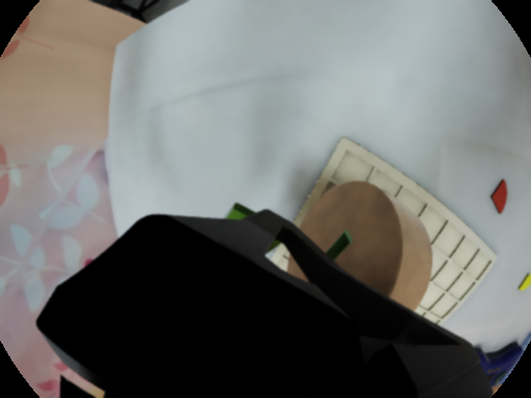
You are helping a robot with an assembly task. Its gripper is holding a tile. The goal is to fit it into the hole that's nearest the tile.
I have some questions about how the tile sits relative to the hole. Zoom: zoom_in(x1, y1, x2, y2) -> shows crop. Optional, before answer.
zoom_in(240, 180, 380, 320)
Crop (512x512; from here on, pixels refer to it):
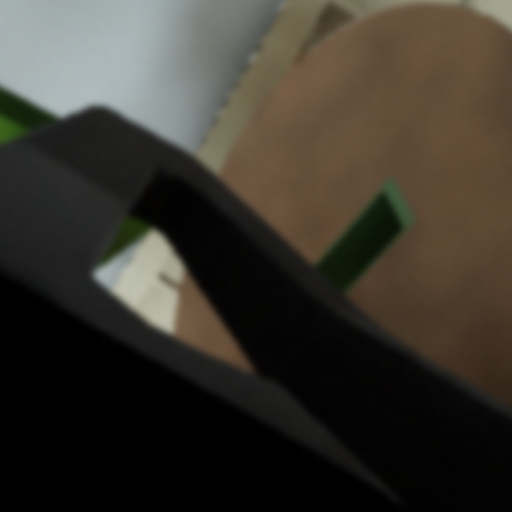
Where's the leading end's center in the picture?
(121, 241)
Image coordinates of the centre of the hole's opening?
(328, 279)
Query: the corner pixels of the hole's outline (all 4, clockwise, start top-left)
(383, 189), (404, 228), (275, 360), (263, 320)
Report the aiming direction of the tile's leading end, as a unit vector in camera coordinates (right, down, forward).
[0.84, 0.45, 0.30]
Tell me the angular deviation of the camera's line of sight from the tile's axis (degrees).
65 degrees
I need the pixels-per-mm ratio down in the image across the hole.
7.2
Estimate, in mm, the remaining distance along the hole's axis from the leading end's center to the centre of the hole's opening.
32.0 mm
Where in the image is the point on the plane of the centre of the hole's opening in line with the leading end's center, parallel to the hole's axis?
(321, 297)
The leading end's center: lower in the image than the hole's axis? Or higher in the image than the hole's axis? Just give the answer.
lower
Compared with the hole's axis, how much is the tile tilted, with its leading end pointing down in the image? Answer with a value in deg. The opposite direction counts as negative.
7
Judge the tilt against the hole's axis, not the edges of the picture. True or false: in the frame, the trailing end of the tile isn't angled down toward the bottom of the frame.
True
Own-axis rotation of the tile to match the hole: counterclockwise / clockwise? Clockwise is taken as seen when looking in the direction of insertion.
counterclockwise
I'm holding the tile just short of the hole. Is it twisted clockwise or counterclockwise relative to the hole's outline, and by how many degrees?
Clockwise, 15 degrees.
